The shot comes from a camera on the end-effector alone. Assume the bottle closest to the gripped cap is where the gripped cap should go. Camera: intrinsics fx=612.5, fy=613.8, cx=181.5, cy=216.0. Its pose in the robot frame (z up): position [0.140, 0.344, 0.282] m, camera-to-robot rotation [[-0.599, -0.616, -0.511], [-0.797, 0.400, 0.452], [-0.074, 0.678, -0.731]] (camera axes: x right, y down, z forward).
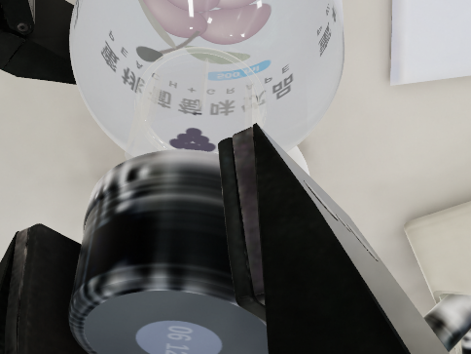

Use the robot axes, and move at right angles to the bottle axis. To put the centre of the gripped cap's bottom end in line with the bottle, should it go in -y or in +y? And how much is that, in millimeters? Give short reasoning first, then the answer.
Move right ≈ -0.4 mm, along [-0.65, -0.76, 0.00]
Move away from the camera ≈ 6.9 mm, along [-0.76, 0.65, 0.00]
y: -0.4 × -0.76 + 6.9 × 0.65 = 4.8 mm
Final answer: +y, 4.8 mm
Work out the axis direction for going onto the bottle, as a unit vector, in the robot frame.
[0.00, 0.00, -1.00]
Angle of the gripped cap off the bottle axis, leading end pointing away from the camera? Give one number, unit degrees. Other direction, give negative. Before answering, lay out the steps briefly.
If it were straight, the gripped cap would be seen about 43° from end-on
It's seen about 52° from end-on
Its rear end leans 52 - 43 = 9° away from the camera, so its leading end points towards the camera
Final answer: -9
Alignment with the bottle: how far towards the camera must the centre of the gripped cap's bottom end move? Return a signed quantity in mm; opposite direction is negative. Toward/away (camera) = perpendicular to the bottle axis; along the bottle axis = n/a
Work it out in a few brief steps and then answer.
Leading end at (191, 222), bottle at (194, 163)
Gap along the axis ≈ 23.3 mm
Pushed straight on, it lands at (199, 133)
Its miss has a component of 30.3 px towards the camera
Scale that way ≈ 4.38 px/mm
Offset = 30.3 / 4.38 = 6.9 mm
Final answer: -6.9
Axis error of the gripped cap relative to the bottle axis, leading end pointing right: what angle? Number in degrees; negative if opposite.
1
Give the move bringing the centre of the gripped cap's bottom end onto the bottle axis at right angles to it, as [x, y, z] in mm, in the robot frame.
[-5.0, 4.8, 0.0]
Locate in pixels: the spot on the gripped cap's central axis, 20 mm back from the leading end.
(177, 340)
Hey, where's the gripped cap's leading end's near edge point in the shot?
(198, 148)
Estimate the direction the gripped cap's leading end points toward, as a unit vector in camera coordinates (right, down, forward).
[0.10, -0.77, 0.62]
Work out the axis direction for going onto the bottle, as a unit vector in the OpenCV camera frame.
[0.07, -0.68, 0.73]
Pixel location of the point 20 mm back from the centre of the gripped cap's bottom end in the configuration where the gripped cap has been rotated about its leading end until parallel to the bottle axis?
(181, 329)
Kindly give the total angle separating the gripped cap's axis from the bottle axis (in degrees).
8 degrees
